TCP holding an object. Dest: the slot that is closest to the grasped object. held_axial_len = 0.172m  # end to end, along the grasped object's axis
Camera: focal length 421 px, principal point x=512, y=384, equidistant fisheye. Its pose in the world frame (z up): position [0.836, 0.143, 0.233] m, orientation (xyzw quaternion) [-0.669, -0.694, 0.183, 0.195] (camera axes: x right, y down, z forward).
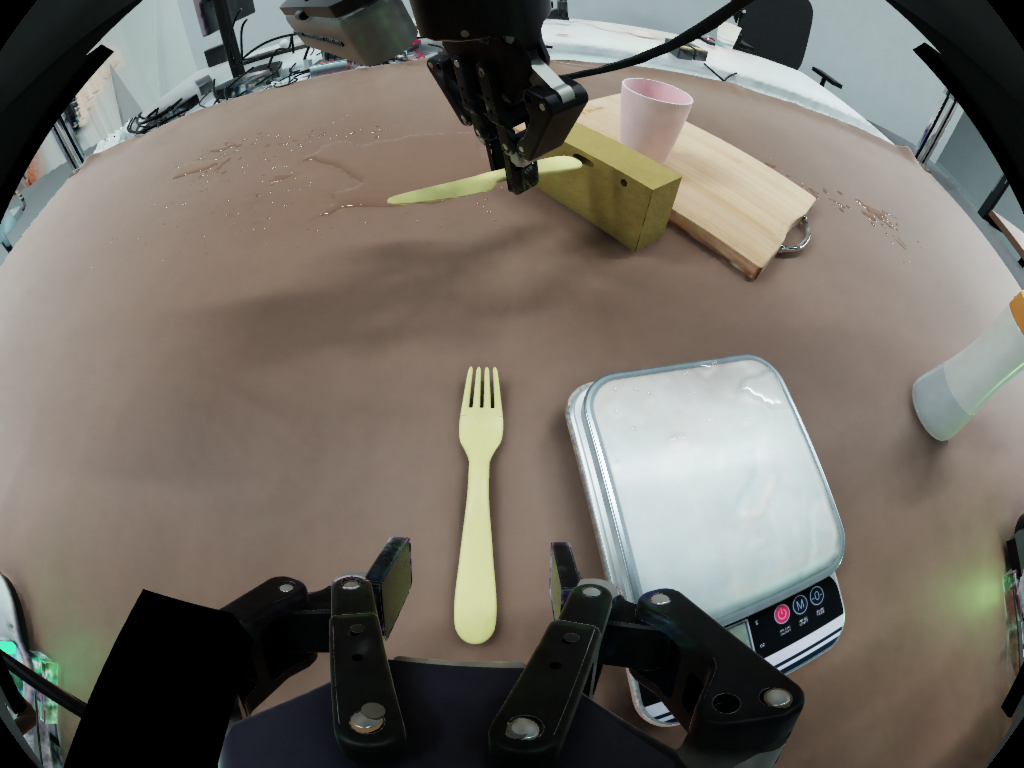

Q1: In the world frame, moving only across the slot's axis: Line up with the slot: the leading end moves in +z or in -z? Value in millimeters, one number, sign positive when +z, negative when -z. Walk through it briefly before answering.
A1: Move down in the image ≈ 0.9 mm, along [0.48, 0.43, -0.77]
Move away from the camera ≈ 2.6 mm, along [-0.57, -0.51, -0.64]
z: 0.9 × -0.77 + 2.6 × -0.64 = -2.4 mm
=> -2.4
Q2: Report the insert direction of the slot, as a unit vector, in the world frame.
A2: [-0.67, 0.74, 0.00]
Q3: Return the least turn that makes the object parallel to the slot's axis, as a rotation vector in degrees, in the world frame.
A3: [7, 6, 1]
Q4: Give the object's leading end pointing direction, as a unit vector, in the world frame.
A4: [-0.65, 0.74, -0.16]
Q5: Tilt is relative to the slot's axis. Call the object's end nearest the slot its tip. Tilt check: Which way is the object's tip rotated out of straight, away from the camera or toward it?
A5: The tip is rotated 6° away from the camera.
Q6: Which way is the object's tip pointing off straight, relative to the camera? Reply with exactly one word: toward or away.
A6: away
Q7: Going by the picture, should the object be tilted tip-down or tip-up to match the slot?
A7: tip-up
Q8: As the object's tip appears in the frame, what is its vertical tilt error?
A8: Tip tilted down
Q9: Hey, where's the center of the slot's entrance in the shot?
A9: x=583, y=160
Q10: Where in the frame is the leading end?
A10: x=578, y=161
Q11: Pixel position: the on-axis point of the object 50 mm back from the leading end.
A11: x=535, y=168
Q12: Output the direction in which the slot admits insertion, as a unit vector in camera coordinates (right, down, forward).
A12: [0.76, -0.54, 0.35]
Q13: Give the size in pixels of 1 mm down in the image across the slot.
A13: 1.1
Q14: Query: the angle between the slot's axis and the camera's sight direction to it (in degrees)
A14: 46°
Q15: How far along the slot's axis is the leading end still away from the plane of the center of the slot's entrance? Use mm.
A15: 8.6 mm
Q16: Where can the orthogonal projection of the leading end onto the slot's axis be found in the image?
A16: x=576, y=162
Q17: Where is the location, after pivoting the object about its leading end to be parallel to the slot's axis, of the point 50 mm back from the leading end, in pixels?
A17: x=534, y=177
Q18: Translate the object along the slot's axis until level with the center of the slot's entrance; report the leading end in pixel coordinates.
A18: x=584, y=158
